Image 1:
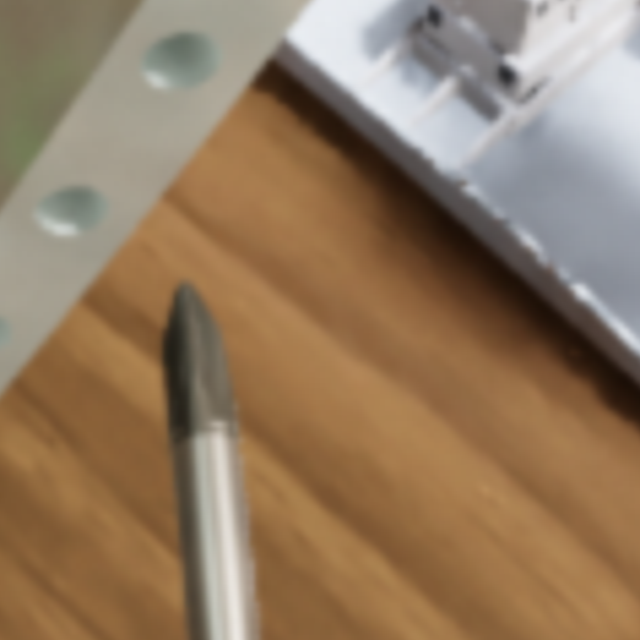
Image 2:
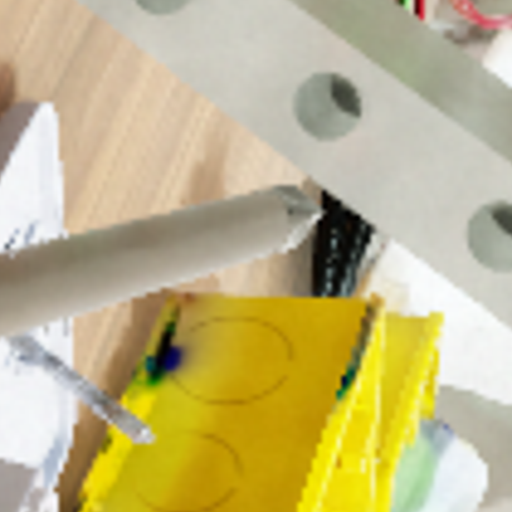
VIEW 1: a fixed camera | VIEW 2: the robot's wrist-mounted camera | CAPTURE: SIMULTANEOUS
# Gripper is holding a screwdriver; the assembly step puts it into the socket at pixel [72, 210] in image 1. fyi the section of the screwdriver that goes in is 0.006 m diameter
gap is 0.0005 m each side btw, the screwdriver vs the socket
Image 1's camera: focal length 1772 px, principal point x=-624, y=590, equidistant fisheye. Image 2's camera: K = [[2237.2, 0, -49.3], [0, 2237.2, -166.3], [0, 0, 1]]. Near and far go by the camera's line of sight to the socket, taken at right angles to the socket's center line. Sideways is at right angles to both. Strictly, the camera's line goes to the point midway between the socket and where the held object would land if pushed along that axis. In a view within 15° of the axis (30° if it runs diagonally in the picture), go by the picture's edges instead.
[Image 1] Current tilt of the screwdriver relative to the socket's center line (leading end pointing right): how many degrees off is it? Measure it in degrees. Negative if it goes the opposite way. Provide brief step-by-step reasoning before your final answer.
Leading end at x=184, y=283
20 mm back along its center line: x=210, y=504
If it were straight, that would be at x=222, y=489
The difference has a component of 13.6 px left
At about 11.87 px/mm, that's 13.6 / 11.87 = 1.1 mm
Its rear end leans asin(1.1 / 20) = 3° that way, so its leading end points right
So: +3

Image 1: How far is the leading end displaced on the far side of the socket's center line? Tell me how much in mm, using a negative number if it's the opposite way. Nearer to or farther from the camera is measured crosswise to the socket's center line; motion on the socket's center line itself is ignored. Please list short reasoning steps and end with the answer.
Image 1: leading end at x=184, y=283, socket at x=72, y=210
Image 2: leading end at x=313, y=208, socket at x=327, y=106
Let g be the gap along the axis, d the offset away from image 1's camera, and s the offset to the right in image 1
s ≈ 8.8 mm
In image 1 it looks 7.6 mm out along the axis: 0.81 g + 0.59 d - 0.02 s = 7.6
In image 2 it looks 6.3 mm out along the axis: 0.22 g + 0.82 d + 0.53 s = 6.3
Solving: g = 10.1 mm, d = -0.7 mm
So: -0.7

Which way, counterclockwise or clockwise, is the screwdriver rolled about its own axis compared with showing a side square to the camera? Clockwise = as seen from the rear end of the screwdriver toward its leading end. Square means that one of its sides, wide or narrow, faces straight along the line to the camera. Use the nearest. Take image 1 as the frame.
clockwise

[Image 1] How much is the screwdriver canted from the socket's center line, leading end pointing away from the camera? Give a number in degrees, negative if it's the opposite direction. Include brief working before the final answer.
If it were straight, the screwdriver would be seen about 57° from end-on
It's seen about 64° from end-on
Its rear end leans 64 - 57 = 7° away from the camera, so its leading end points towards the camera
So: -7

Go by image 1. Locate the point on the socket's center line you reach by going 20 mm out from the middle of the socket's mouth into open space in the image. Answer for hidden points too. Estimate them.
x=104, y=401

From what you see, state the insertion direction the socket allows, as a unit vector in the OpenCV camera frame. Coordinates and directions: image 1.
[0.06, -0.90, 0.42]

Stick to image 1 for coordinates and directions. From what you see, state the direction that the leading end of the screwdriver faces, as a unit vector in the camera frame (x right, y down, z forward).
[0.05, -0.96, 0.29]

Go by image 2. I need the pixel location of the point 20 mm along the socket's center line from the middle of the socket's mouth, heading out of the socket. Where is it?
x=286, y=130

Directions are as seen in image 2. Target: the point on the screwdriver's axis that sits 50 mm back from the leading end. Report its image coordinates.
x=103, y=264

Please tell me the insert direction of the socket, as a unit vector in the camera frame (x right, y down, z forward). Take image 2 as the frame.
[0.35, 0.00, 0.94]

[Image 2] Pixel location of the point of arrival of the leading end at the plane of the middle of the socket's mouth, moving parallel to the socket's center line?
x=333, y=193

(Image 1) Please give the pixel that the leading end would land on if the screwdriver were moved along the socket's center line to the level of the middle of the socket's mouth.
x=164, y=189
